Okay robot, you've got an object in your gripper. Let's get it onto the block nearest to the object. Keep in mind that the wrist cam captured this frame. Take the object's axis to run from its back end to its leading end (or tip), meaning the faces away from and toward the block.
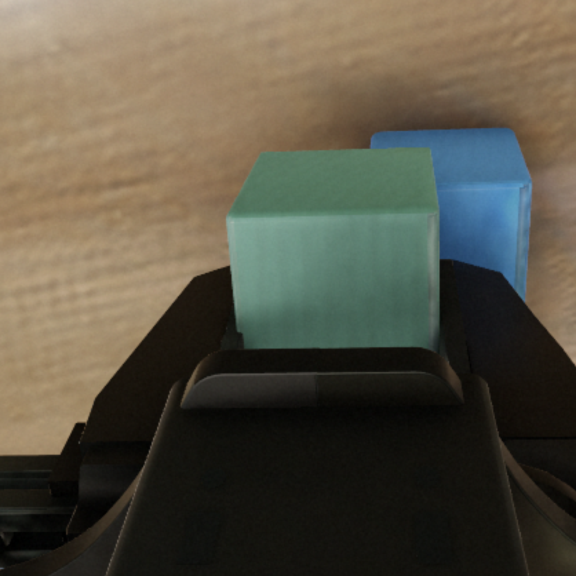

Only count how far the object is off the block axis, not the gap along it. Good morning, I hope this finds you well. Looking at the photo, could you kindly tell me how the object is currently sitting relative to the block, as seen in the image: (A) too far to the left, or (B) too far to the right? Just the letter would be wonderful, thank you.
A
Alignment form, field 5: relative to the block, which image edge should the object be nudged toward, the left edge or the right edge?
Right edge
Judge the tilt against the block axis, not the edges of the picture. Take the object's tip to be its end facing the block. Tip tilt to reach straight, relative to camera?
4° toward the camera.
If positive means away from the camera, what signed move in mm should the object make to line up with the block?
+7.5 mm
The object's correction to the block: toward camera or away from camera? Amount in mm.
Away from camera, 7.5 mm.
